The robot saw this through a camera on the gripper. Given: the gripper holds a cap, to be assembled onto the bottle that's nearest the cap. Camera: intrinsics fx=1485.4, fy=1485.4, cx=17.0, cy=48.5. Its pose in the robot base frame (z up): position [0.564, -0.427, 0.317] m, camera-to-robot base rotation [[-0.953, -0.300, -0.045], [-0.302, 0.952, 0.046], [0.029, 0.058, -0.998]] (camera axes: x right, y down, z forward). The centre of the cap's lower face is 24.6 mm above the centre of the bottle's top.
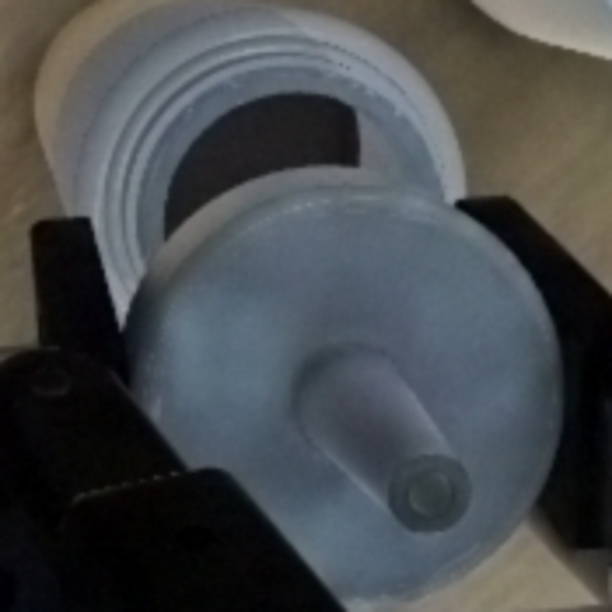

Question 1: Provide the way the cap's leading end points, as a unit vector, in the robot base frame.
[0.01, 0.00, -1.00]
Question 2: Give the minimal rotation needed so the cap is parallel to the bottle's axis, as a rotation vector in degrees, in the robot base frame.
[0, 0, 0]
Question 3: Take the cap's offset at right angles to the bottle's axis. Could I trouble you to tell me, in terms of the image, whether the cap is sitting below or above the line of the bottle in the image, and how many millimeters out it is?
Below, 10 mm
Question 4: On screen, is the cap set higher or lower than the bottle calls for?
lower
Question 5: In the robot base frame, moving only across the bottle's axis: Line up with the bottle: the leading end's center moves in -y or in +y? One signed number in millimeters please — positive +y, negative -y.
-10
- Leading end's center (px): [323, 369]
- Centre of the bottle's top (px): [296, 224]
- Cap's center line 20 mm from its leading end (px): [380, 435]
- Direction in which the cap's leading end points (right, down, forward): [-0.03, -0.06, 1.00]
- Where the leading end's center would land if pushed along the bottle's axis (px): [272, 310]
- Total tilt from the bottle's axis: 0°
